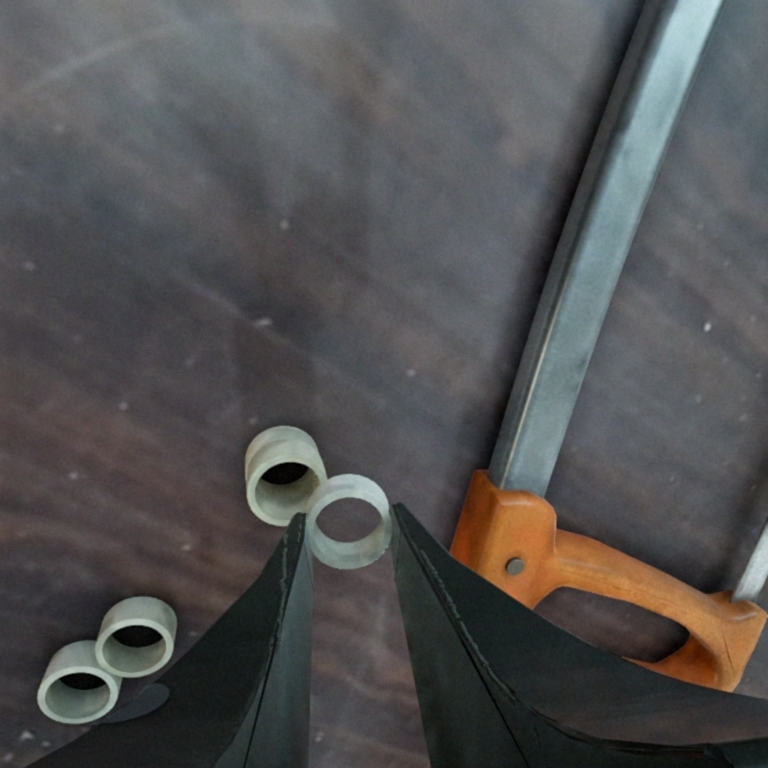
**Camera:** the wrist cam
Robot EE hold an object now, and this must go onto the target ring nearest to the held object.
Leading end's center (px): [347, 512]
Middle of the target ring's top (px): [288, 491]
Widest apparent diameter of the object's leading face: 83 px
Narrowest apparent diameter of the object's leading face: 75 px
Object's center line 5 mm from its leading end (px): [348, 521]
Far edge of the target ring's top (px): [297, 525]
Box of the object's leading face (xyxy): [306, 473, 388, 549]
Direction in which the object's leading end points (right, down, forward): [-0.10, -0.23, 0.97]
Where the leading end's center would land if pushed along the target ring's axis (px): [343, 498]
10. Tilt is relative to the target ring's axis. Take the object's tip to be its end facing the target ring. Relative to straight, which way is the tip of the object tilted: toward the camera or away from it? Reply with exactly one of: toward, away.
away
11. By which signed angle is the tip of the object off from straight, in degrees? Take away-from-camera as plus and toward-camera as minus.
+7°
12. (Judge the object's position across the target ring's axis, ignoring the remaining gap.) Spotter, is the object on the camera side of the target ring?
No
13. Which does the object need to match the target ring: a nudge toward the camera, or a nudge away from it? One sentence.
It needs a nudge toward the camera.
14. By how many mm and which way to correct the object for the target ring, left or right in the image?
13 mm left
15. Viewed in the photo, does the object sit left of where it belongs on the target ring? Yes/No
No
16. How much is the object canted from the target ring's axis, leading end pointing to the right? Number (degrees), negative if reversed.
7
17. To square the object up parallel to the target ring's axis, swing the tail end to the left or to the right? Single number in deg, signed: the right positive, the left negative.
7
